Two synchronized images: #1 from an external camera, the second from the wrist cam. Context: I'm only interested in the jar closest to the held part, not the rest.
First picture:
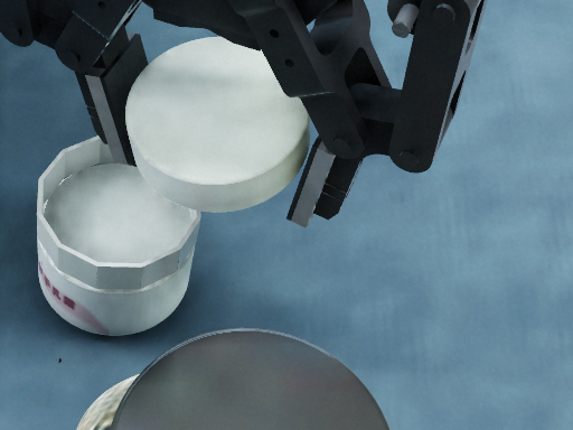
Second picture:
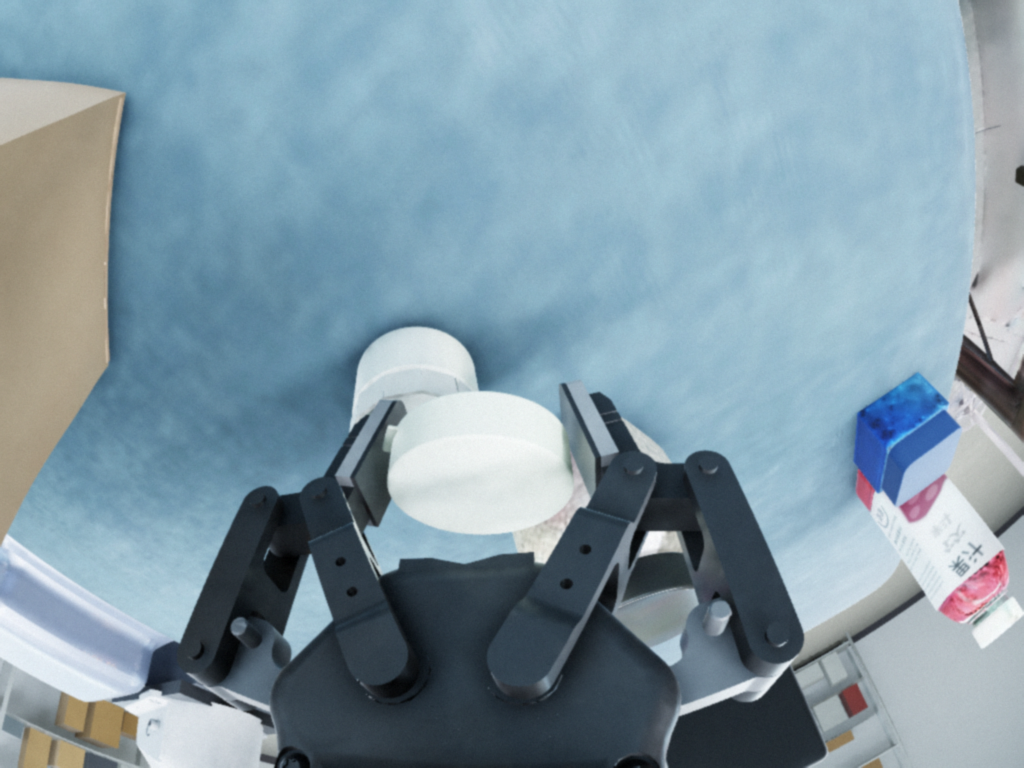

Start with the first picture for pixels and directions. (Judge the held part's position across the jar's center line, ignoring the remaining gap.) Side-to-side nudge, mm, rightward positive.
-28.4 mm

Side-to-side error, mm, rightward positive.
28.4 mm

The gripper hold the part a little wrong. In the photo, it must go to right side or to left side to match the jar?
Left side

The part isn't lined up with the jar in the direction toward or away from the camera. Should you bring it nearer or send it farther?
Nearer

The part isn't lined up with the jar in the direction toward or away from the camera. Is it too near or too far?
Too far

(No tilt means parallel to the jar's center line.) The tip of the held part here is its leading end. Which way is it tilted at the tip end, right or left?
right

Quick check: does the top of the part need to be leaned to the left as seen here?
No.

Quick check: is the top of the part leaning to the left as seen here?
Yes.

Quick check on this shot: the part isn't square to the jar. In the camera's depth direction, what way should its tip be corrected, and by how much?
Toward the camera, 4°
